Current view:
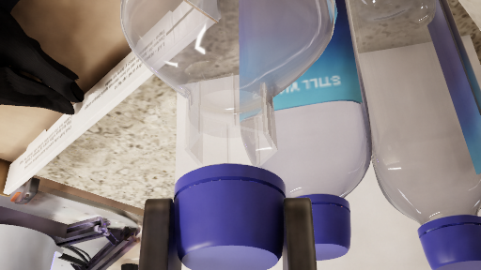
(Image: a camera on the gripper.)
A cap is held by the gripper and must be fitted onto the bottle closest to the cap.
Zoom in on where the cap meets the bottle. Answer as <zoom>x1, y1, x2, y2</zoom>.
<zoom>120, 60, 330, 270</zoom>
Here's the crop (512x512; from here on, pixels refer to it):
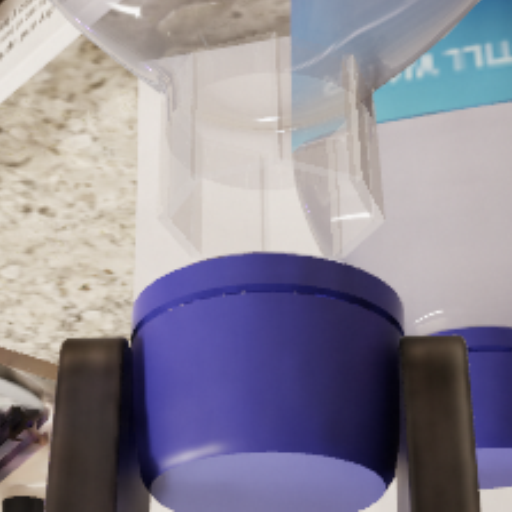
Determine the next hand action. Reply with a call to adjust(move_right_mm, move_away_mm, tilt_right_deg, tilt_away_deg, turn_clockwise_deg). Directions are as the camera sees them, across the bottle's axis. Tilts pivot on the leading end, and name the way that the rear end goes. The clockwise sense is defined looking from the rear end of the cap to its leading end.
adjust(0.7, -7.6, 1, 1, 0)
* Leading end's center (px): (268, 311)
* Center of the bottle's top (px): (272, 220)
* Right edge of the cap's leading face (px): (403, 310)
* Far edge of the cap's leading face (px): (269, 366)
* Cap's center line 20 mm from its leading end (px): (268, 478)
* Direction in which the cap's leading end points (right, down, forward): [-0.01, -0.84, 0.54]
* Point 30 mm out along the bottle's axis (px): (278, 475)
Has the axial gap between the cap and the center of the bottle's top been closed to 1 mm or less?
No
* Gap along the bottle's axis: 8.0 mm
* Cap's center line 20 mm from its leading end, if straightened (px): (271, 479)
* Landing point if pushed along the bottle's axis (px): (267, 251)
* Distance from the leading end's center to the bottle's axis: 7.6 mm
